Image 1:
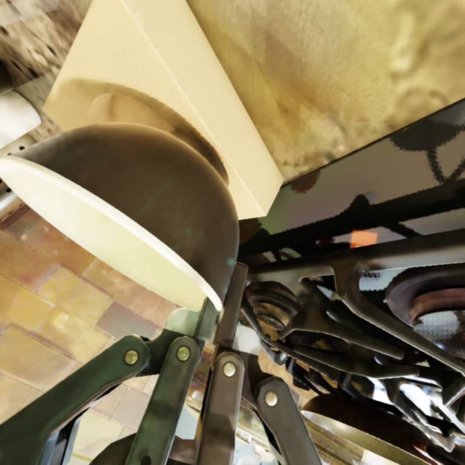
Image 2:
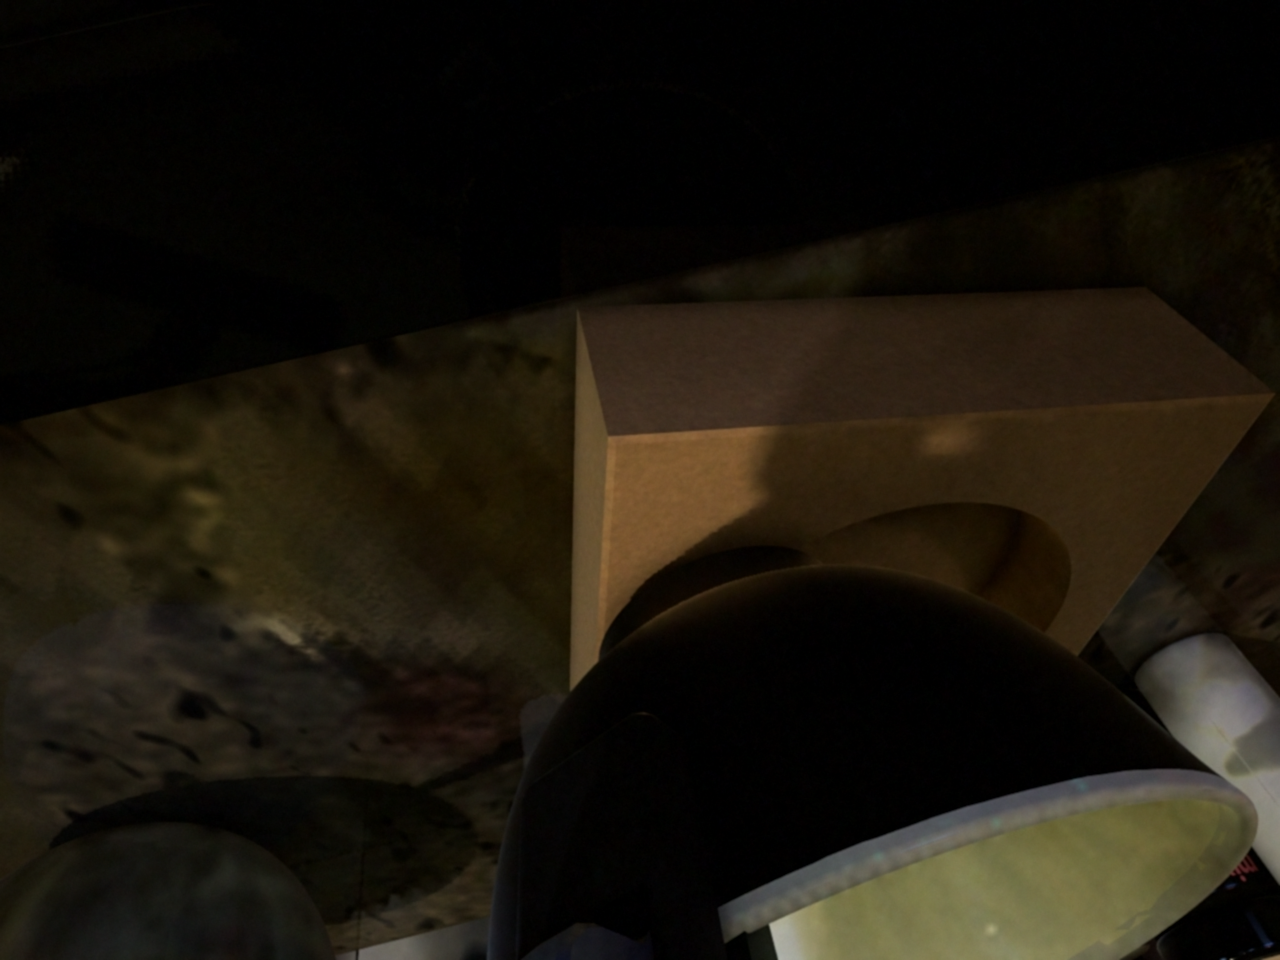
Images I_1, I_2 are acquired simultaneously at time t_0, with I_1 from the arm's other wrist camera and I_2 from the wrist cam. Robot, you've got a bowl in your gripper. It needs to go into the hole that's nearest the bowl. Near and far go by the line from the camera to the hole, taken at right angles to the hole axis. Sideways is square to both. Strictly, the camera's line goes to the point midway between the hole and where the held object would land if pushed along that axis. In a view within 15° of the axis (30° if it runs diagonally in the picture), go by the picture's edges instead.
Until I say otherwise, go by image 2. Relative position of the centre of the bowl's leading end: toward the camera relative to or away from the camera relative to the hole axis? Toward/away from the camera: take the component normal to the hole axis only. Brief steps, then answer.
Image 2: leading end at (720, 635), hole at (878, 642)
Image 1: leading end at (192, 168), hole at (146, 161)
Let g be the gap along the axis, d the offset away from image 2's camera, and s the offset to the right in image 2
s ≈ -30.9 mm
In image 2 it looks -12.9 mm out along the axis: 0.87 g + 0.49 d + 0.04 s = -12.9
In image 1 it looks 20.9 mm across the axis (down is positive): -0.96 d + 0.29 s = 20.9
Solving: g = 4.1 mm, d = -31.1 mm
So: toward
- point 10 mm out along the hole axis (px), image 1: (137, 169)
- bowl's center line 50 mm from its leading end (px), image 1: (141, 229)
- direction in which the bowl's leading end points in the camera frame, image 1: [0.46, -0.76, 0.45]
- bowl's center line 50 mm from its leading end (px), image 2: (826, 882)
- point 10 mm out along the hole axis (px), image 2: (896, 680)
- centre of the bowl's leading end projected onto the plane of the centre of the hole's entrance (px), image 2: (715, 619)
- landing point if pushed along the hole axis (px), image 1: (195, 164)
